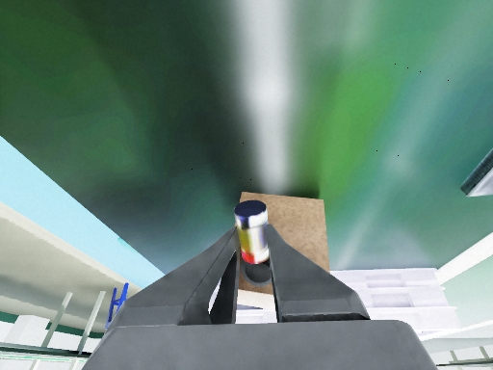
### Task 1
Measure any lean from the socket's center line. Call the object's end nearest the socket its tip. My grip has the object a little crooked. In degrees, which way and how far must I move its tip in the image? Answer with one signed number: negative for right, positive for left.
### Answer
7°
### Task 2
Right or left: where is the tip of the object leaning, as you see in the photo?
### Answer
right
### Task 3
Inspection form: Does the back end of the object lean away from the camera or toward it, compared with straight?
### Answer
The back end leans 23° away from the camera.
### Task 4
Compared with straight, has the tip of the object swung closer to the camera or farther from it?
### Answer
closer
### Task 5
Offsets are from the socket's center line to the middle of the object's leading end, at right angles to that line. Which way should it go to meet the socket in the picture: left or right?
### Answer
Right
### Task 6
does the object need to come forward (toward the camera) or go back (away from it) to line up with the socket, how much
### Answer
forward, 6 mm
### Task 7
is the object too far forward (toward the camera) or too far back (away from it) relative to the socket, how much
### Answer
too far back, 6 mm
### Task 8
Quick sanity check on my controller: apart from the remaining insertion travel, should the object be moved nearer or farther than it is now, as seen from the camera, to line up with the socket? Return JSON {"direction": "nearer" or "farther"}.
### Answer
{"direction": "nearer"}
